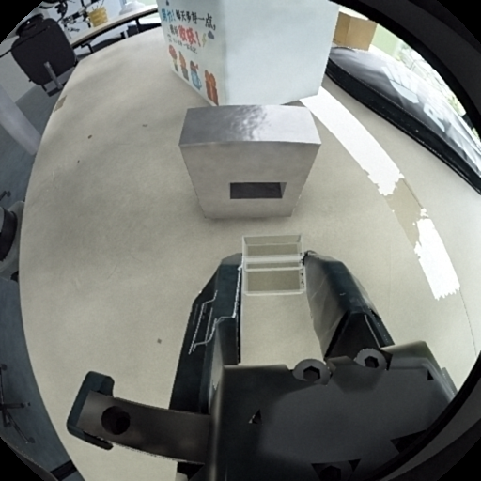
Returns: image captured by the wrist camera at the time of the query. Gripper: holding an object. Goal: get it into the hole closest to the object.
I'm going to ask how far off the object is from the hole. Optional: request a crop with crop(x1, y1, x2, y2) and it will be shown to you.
crop(180, 150, 350, 320)
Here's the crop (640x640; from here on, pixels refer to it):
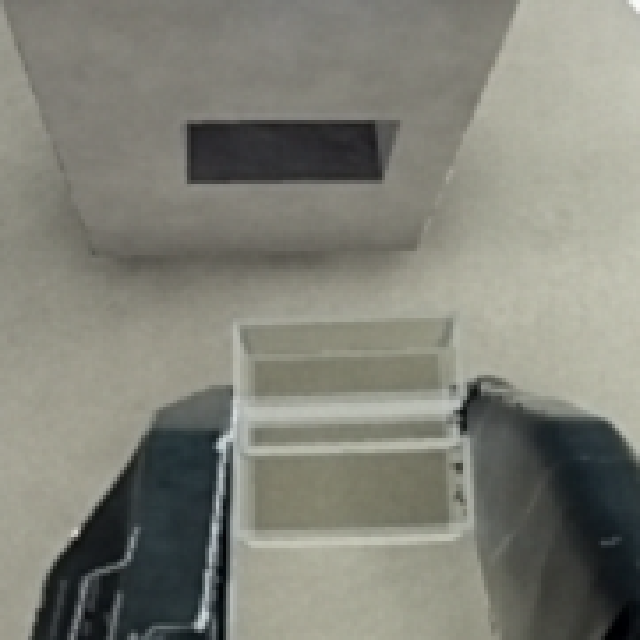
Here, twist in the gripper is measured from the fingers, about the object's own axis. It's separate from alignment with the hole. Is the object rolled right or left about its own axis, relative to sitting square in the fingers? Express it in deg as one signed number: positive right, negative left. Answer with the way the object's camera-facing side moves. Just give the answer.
-7.3
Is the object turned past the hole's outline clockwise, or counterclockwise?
counterclockwise
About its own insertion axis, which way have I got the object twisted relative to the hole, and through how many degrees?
Counterclockwise, through 6.9 degrees.
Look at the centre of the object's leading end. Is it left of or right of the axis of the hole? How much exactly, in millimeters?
Right, 6.3 mm
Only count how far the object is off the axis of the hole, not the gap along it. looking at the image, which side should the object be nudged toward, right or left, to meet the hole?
left
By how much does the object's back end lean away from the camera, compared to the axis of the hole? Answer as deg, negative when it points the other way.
1.0
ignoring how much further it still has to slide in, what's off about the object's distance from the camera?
it's too far
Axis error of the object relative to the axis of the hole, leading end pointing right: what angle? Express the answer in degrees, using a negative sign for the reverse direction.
1.1
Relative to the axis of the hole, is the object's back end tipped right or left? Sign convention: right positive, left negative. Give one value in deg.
-1.1
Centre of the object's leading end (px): (345, 333)
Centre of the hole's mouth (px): (288, 153)
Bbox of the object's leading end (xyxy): [233, 309, 458, 354]
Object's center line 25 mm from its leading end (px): (352, 519)
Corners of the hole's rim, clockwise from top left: (179, 122), (401, 120), (383, 182), (186, 184)
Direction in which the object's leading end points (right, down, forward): [0.00, -0.95, 0.32]
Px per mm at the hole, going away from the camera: 3.8
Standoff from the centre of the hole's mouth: 26.7 mm
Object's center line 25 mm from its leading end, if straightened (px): (356, 518)
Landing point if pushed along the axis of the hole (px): (332, 165)
